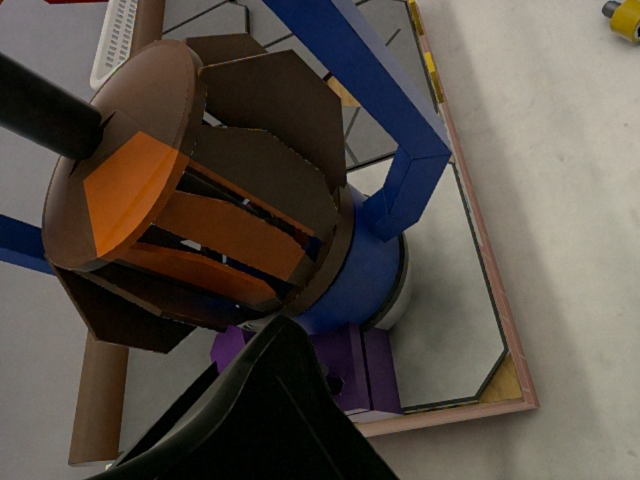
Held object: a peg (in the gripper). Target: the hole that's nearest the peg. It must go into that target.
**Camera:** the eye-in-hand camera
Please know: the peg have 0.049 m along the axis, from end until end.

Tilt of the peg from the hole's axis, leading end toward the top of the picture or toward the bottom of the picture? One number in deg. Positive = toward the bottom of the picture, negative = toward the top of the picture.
0
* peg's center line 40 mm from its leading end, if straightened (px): [249, 353]
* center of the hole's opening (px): [332, 384]
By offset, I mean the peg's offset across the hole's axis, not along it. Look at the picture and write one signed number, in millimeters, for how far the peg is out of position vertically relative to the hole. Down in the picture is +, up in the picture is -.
-4 mm
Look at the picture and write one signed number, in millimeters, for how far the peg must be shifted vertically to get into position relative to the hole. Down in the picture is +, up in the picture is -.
+4 mm
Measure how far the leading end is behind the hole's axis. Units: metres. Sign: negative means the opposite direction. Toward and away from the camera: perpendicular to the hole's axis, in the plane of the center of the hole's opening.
+0.002
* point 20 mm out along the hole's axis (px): [298, 378]
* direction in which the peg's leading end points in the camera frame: [0.60, 0.33, 0.73]
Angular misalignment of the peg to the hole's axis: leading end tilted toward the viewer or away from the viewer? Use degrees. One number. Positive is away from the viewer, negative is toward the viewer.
0
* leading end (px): [325, 371]
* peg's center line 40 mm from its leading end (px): [248, 354]
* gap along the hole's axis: 0.003 m
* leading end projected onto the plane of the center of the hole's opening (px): [330, 372]
